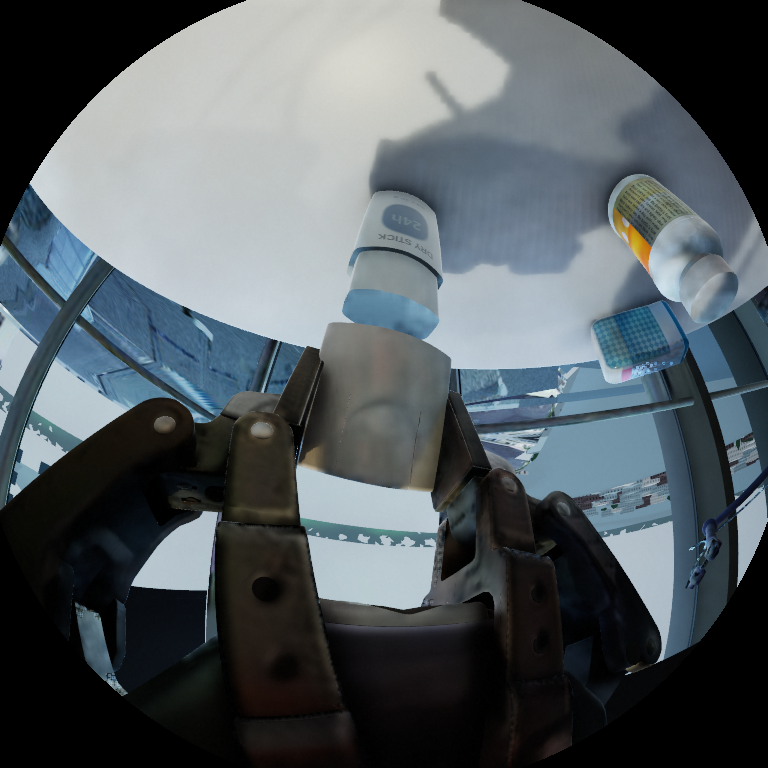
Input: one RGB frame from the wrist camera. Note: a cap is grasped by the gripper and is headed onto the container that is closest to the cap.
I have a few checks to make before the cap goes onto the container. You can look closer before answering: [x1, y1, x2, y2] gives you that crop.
[210, 210, 550, 550]
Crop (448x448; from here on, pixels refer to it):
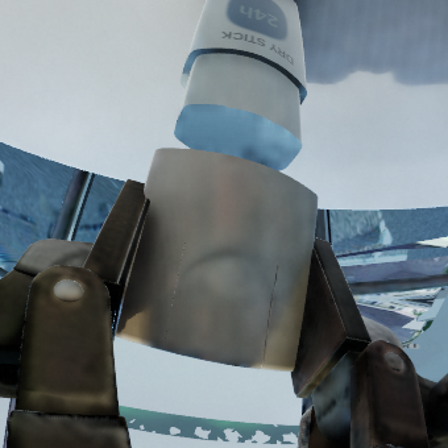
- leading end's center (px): [233, 184]
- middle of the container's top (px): [237, 140]
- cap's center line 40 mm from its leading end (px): [202, 335]
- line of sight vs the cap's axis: 65 degrees
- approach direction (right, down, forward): [0.09, -0.86, 0.50]
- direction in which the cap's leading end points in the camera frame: [0.18, -0.93, 0.32]
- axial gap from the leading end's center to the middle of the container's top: 2.09 cm
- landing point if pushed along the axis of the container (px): [239, 129]

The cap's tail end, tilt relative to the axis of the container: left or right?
left

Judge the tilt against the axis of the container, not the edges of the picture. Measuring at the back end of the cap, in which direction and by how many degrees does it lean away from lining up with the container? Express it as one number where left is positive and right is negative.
+5°

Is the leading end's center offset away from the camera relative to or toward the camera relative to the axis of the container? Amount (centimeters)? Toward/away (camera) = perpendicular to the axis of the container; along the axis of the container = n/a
toward, 0.50 cm

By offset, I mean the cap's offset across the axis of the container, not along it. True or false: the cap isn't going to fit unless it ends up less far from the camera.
False

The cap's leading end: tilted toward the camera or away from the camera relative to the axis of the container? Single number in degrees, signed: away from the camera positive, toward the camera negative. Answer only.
-11

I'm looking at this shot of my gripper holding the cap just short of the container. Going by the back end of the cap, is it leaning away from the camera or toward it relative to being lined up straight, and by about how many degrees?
Away from the camera, 11°
